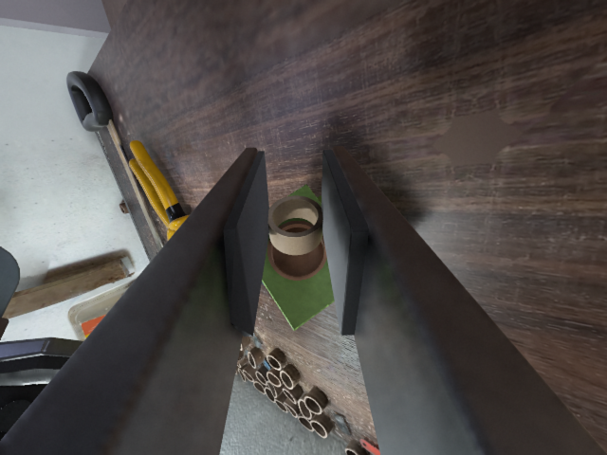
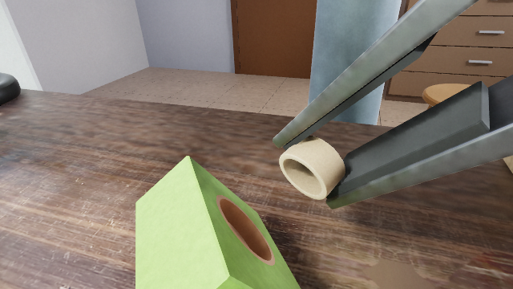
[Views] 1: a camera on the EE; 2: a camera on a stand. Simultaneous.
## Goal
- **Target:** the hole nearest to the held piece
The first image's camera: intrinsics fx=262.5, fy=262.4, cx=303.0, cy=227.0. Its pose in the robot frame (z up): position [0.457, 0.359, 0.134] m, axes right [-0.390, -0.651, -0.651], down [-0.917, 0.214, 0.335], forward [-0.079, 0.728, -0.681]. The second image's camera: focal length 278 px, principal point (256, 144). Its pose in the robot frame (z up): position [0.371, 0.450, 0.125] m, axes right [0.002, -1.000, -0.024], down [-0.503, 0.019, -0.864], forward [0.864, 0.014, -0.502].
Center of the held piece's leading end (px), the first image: (296, 233)
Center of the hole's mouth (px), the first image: (297, 249)
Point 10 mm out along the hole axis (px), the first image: (296, 245)
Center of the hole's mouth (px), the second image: (245, 228)
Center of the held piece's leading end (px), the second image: (301, 177)
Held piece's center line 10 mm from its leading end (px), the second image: (318, 159)
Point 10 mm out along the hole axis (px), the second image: (267, 208)
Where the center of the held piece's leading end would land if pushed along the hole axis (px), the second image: (246, 227)
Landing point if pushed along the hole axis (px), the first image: (298, 246)
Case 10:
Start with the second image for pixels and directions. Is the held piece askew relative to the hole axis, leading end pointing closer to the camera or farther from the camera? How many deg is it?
25 deg closer
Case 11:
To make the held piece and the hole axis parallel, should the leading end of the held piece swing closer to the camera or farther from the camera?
Farther
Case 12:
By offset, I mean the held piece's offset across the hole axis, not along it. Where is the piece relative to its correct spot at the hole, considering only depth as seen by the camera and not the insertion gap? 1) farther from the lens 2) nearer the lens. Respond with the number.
1
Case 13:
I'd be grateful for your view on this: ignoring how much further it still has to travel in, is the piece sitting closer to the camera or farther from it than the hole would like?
farther
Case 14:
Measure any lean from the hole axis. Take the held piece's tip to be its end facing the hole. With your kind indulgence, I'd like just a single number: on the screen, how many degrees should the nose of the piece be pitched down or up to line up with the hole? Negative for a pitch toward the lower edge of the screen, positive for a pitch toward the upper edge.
+4°
